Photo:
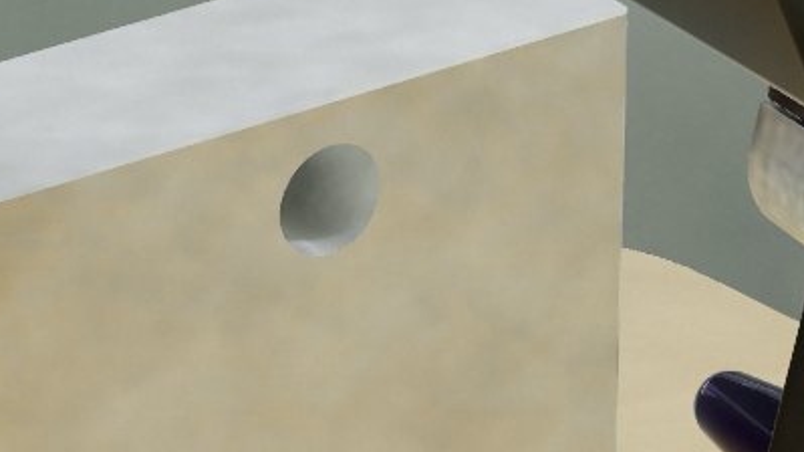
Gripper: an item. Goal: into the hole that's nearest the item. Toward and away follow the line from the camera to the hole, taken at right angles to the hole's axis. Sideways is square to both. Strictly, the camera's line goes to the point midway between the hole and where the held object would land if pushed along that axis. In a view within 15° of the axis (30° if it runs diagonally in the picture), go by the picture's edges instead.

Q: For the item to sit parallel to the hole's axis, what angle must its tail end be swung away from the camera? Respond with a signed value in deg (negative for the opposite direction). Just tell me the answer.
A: 1
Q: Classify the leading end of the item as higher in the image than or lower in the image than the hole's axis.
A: Higher
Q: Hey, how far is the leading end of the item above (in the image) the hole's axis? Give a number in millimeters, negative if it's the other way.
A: 4.4
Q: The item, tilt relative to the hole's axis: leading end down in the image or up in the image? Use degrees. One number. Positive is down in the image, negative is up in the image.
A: 0
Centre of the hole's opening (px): [330, 200]
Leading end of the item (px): [713, 395]
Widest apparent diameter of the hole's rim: 122 px
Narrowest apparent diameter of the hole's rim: 89 px
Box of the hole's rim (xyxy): [279, 143, 380, 256]
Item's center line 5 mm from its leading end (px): [750, 420]
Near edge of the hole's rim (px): [292, 175]
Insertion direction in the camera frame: [-0.52, -0.39, 0.77]
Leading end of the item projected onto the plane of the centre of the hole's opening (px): [343, 147]
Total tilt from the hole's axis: 1°
